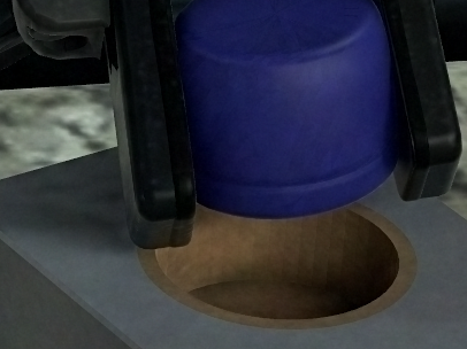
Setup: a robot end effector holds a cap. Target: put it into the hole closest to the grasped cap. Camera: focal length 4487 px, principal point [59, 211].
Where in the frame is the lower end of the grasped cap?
[285, 170]

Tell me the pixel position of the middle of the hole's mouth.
[277, 254]

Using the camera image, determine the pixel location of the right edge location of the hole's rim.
[400, 265]

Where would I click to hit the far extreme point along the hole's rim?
[282, 193]

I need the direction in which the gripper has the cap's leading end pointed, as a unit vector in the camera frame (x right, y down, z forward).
[0.10, 0.86, 0.49]

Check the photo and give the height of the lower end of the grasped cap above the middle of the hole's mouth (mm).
13.2

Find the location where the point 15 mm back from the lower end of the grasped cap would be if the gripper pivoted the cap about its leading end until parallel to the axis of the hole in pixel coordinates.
[294, 71]

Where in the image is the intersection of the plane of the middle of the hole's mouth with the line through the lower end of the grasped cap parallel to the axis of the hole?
[277, 255]

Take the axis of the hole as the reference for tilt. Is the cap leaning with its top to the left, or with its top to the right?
Top to the left
